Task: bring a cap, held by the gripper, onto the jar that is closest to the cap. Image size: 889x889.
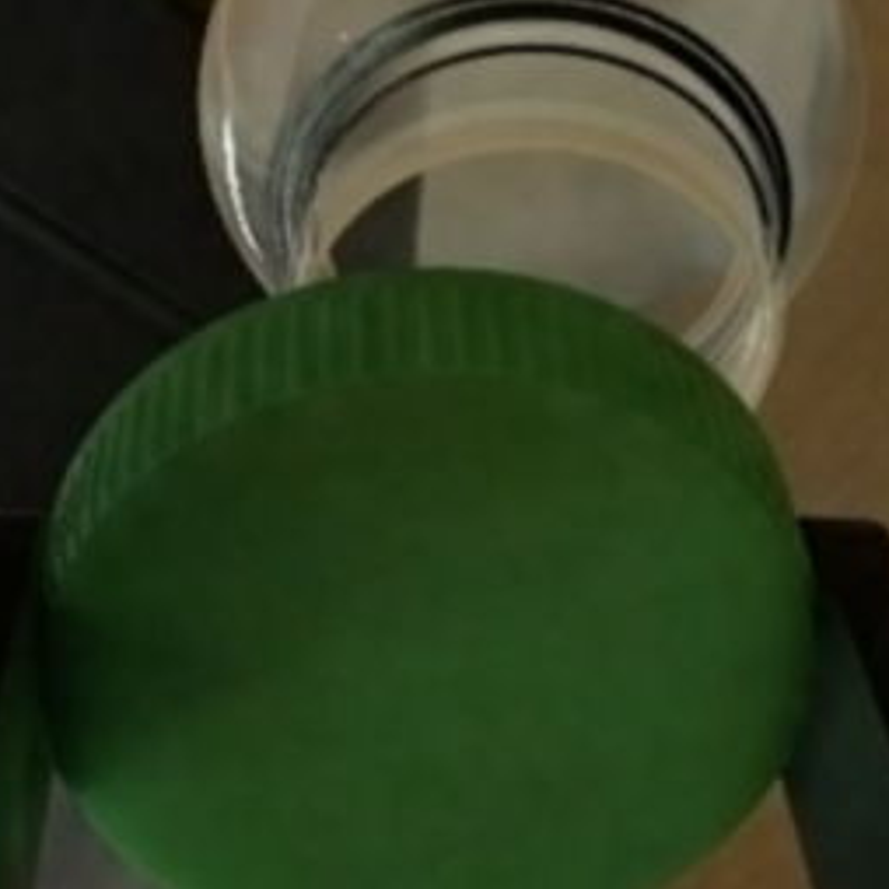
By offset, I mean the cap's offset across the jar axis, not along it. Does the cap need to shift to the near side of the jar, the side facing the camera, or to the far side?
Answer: far
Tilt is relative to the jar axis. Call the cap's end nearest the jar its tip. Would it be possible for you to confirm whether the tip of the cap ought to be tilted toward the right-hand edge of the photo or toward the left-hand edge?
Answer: It ought to be tilted toward the right-hand edge.
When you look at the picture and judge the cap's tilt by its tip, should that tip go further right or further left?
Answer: The tip should go further right.
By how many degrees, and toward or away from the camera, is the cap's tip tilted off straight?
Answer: 5 degrees, away from the camera.
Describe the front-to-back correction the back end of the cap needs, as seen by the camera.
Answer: Leaning away from the camera
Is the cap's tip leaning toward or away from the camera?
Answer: It's leaning away from the camera.
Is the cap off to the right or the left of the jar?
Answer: It's off to the left.
